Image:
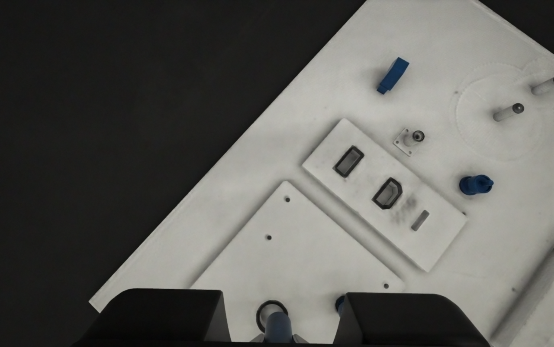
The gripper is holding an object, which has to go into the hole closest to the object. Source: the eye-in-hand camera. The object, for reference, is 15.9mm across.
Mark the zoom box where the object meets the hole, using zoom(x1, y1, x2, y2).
zoom(230, 247, 330, 347)
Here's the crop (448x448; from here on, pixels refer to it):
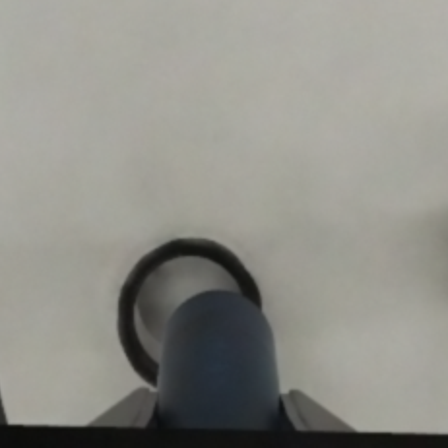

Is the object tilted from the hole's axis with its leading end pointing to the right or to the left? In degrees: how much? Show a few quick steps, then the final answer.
Leading end at (218, 348)
20 mm back along its center line: (218, 420)
If it were straight, that would be at (219, 416)
The difference has a component of 1.3 px to the left
At about 8.13 px/mm, that's 1.3 / 8.13 = 0.2 mm
Its rear end leans asin(0.2 / 20) = 1° that way, so its leading end points to the right
Final answer: right, 1°

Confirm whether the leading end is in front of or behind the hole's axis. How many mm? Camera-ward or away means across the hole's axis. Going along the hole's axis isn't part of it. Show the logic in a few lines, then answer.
Leading end at (218, 348), hole at (190, 315)
Gap along the axis ≈ 13.9 mm
Pushed straight in, it lands at (217, 310)
Its miss has a component of 5.6 px toward the viewer
Scale that way ≈ 7.06 px/mm
Offset = 5.6 / 7.06 = 0.8 mm
Final answer: in front, 0.8 mm

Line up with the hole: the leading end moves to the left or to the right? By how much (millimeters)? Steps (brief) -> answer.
Leading end at (218, 348), hole at (190, 315)
Gap along the axis ≈ 13.9 mm
Pushed straight in, it lands at (217, 310)
Its miss has a component of 27.3 px to the right
Scale that way ≈ 6.61 px/mm
Offset = 27.3 / 6.61 = 4.1 mm
Final answer: left, 4.1 mm

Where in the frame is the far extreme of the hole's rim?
(189, 376)

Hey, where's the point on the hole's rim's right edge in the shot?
(246, 316)

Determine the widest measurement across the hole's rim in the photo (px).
120 px

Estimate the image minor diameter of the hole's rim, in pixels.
112 px

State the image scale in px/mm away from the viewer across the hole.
7.1

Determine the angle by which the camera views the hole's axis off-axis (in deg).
20°

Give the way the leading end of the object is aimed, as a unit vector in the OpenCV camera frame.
[0.00, 0.13, 0.99]

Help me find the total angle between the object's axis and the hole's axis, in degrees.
1°
